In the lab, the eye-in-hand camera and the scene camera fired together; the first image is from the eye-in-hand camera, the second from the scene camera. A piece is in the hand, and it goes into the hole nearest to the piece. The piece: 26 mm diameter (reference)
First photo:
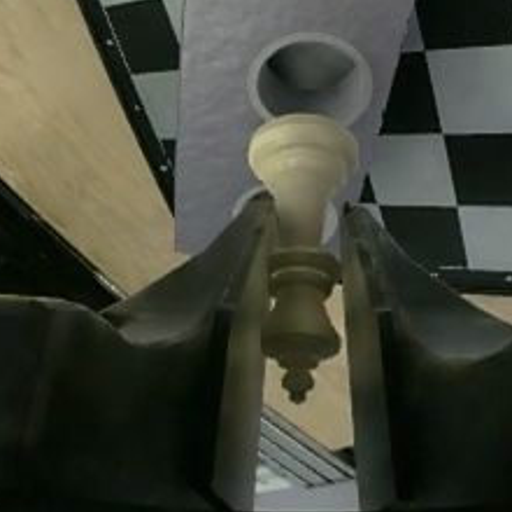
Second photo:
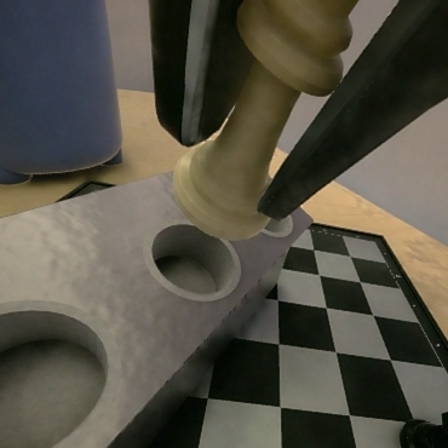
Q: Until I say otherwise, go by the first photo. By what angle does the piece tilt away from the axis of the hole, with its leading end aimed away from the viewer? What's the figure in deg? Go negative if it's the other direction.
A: -10
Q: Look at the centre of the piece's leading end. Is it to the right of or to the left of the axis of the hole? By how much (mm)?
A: 1.0 mm left
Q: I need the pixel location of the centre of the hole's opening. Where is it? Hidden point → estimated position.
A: (310,87)
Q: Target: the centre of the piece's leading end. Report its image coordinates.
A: (303,149)
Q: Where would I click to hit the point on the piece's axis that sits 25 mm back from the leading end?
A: (301,239)
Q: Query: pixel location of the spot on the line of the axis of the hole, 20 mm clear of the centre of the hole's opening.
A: (308,133)
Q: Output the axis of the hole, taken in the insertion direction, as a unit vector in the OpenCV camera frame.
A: [-0.01, -0.61, 0.79]
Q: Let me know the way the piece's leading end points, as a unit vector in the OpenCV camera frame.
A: [-0.01, -0.75, 0.67]
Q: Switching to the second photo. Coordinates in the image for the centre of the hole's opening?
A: (196,257)
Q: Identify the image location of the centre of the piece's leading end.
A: (223,198)
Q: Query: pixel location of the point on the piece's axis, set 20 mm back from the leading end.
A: (255,127)
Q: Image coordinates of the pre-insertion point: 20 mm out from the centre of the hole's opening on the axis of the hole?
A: (219,215)
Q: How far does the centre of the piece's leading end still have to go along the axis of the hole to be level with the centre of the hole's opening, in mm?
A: 25.6 mm
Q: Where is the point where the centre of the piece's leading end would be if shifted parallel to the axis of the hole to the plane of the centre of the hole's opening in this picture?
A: (194,255)
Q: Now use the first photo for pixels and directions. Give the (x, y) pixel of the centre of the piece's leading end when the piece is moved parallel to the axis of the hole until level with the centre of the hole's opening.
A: (306,87)
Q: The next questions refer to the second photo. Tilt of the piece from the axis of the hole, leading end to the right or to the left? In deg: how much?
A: 2 degrees right
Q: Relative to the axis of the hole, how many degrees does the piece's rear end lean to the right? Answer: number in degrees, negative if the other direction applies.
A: -2
